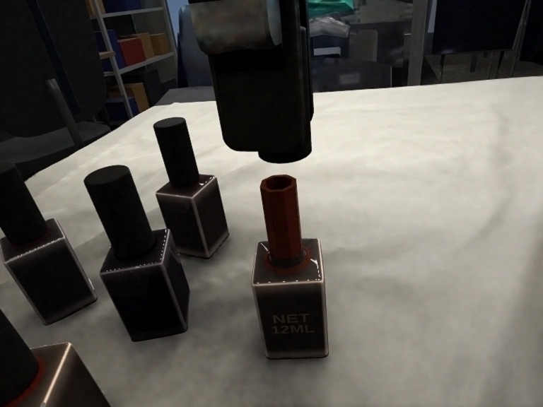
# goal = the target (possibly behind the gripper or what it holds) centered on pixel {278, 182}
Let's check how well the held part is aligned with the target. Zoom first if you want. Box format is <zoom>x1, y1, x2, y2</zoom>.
<zoom>230, 120, 340, 230</zoom>
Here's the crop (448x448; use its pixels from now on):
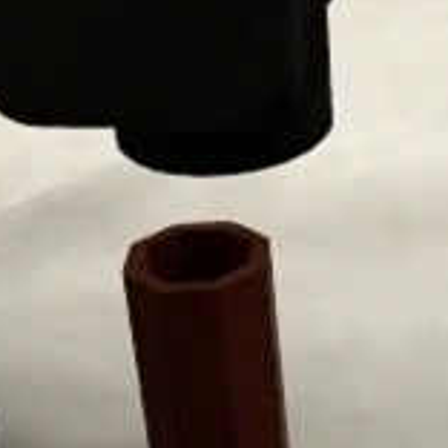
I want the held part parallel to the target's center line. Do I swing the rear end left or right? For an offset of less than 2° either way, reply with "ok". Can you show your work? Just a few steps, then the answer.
Leading end at [224, 130]
10 mm back along its center line: [212, 6]
If it were straight, that would be at [210, 6]
The difference has a component of 1.7 px right
At about 13.55 px/mm, that's 1.7 / 13.55 = 0.1 mm
Its rear end leans asin(0.1 / 10) = 1° that way, so its leading end points left
Answer: ok
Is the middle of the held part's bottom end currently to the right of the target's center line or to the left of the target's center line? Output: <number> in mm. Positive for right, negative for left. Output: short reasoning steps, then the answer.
Leading end at [224, 130], target at [196, 254]
Gap along the axis ≈ 11.6 mm
Pushed straight on, it lands at [238, 262]
Its miss has a component of 40.1 px right
Scale that way ≈ 12.15 px/mm
Offset = 40.1 / 12.15 = 3.3 mm
Answer: 3.3
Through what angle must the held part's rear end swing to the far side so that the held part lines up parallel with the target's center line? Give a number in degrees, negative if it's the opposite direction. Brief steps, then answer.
Leading end at [224, 130]
10 mm back along its center line: [212, 6]
If it were straight, that would be at [210, 6]
The difference has a component of 0.3 px to the near side
At about 4.39 px/mm, that's 0.3 / 4.39 = 0.1 mm
Its rear end leans asin(0.1 / 10) = 1° that way, so its leading end points to the far side
Answer: 1
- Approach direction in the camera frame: [0.12, 0.85, 0.52]
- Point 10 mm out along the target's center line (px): [183, 144]
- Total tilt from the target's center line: 1°
